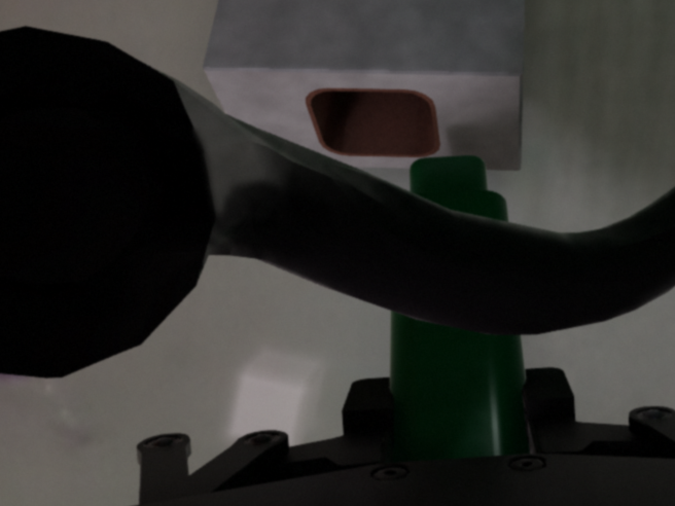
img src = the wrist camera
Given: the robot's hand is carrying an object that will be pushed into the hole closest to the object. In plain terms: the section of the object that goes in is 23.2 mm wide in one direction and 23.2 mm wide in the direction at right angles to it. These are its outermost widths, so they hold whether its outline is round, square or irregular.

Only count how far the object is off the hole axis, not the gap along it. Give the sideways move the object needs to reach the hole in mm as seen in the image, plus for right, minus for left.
-17 mm
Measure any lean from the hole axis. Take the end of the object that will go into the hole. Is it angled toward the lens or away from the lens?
Away from the lens
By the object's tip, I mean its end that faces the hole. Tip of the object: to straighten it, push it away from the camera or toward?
Toward
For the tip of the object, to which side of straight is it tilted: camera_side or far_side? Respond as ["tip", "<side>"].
["tip", "far_side"]
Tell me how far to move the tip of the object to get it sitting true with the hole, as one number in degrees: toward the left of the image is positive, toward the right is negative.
-4.1°
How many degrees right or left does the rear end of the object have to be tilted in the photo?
4.1° left.
